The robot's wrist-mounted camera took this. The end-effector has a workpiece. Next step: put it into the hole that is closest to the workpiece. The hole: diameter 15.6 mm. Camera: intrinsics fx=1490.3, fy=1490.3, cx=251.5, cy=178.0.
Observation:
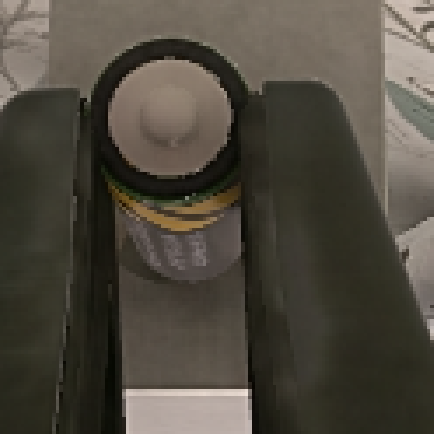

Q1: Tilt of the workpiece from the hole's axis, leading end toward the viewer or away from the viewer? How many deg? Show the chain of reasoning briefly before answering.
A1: Leading end at x=191, y=224
30 mm back along its center line: x=178, y=159
If it were straight, that would be at x=174, y=109
The difference has a component of 48.8 px toward the viewer
At about 13.74 px/mm, that's 48.8 / 13.74 = 3.6 mm
Its rear end leans asin(3.6 / 30) = 7° that way, so its leading end points away from the viewer
Answer: Away, 7°
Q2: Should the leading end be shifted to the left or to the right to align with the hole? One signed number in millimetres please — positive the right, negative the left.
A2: -0.8
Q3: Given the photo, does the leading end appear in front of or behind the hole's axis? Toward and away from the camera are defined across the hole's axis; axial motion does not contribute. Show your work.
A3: Leading end at x=191, y=224, hole at x=177, y=199
Gap along the axis ≈ 1.2 mm
Pushed straight in, it lands at x=191, y=228
Its miss has a component of 30.7 px toward the viewer
Scale that way ≈ 10.76 px/mm
Offset = 30.7 / 10.76 = 2.9 mm
Answer: In front
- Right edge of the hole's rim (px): x=263, y=185
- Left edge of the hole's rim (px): x=91, y=213
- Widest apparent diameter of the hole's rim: 174 px
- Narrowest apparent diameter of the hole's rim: 165 px
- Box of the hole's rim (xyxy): [90, 117, 264, 284]
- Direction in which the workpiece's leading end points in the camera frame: [-0.01, 0.18, 0.98]
